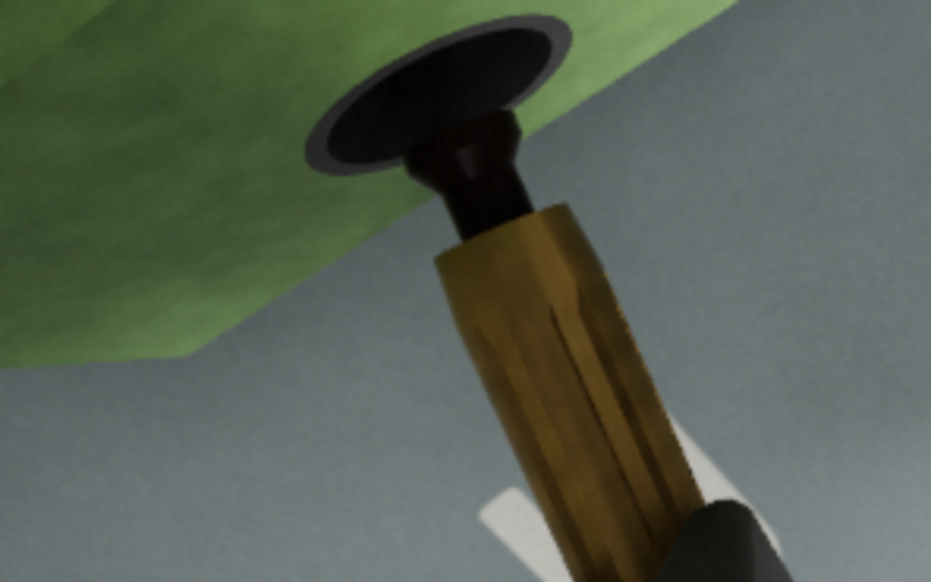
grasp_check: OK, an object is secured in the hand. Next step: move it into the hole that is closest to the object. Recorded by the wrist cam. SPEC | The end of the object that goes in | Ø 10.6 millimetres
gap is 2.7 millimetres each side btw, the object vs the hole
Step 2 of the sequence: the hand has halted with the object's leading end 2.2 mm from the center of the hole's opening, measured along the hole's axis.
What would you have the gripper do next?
Swing the object's rear end 4 degrees right and 9 degrees toward the camera, pivoting on its leading end. Then slide it straight in.

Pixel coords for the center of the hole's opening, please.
x=441, y=99

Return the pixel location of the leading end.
x=455, y=129

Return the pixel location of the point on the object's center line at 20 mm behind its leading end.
x=581, y=411

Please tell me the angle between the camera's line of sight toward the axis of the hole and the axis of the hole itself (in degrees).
71

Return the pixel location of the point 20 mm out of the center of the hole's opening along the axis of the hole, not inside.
x=588, y=371

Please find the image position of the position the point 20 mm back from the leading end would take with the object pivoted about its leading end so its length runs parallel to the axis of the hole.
x=601, y=401

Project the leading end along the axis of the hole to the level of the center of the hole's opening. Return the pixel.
x=438, y=99
